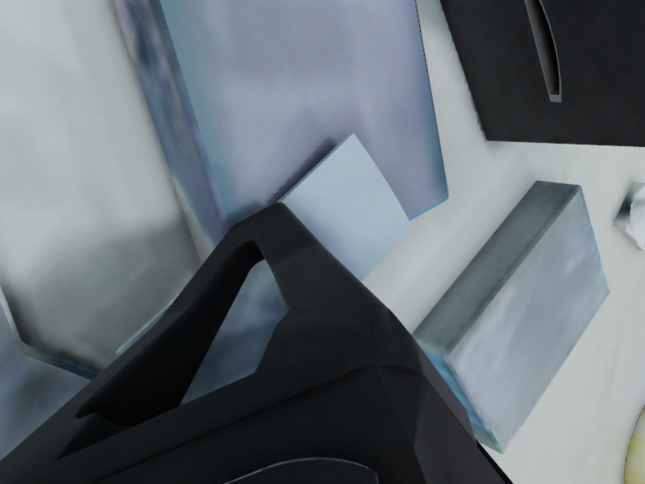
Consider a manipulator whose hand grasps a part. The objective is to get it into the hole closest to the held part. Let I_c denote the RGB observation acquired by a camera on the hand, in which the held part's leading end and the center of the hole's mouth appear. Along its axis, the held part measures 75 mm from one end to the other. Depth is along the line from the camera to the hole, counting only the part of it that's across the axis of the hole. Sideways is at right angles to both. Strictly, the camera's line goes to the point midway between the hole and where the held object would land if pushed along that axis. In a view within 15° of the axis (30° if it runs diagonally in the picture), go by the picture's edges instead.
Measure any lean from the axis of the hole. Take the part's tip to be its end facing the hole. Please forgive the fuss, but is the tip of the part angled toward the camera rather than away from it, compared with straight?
Yes

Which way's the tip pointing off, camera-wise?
Toward the camera.

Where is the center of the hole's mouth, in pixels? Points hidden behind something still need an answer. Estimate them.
(545, 44)

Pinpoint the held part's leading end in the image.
(385, 183)

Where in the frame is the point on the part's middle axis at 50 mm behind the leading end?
(245, 319)

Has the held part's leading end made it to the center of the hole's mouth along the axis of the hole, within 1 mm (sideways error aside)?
No

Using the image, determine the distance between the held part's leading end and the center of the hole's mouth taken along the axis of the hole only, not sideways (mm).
78 mm

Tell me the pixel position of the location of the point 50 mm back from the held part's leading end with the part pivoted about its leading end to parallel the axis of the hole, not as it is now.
(249, 316)

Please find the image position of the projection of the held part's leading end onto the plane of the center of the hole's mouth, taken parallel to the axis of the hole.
(537, 34)
